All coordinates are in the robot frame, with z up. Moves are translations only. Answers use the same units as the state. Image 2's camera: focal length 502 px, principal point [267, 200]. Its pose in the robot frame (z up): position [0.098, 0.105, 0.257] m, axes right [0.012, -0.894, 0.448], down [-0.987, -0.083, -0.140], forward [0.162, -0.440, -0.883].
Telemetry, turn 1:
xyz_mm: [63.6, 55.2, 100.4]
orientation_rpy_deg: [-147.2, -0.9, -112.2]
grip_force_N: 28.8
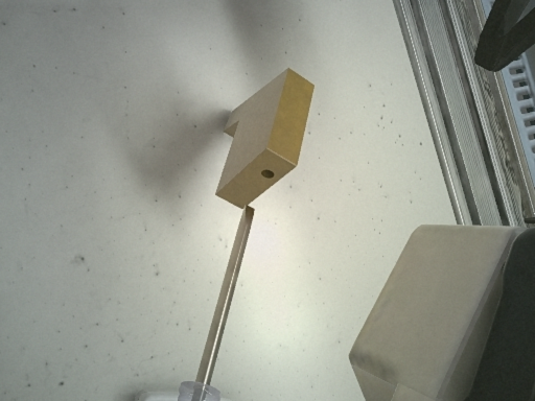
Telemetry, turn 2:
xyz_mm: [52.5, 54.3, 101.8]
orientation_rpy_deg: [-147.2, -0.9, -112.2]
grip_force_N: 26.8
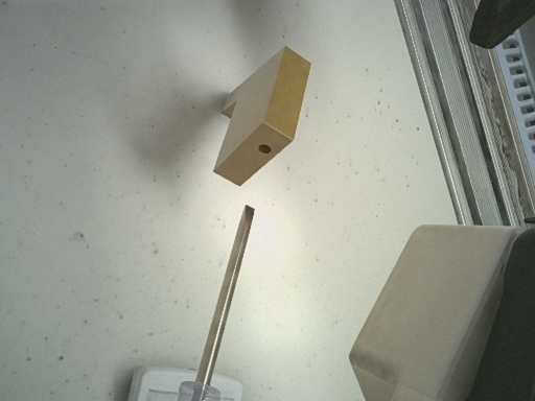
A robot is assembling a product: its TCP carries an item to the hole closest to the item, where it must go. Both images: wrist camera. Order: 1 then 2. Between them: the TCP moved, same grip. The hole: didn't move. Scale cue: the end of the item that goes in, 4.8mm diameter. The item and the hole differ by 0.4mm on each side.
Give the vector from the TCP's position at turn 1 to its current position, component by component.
[-11.1, -0.9, 1.4]
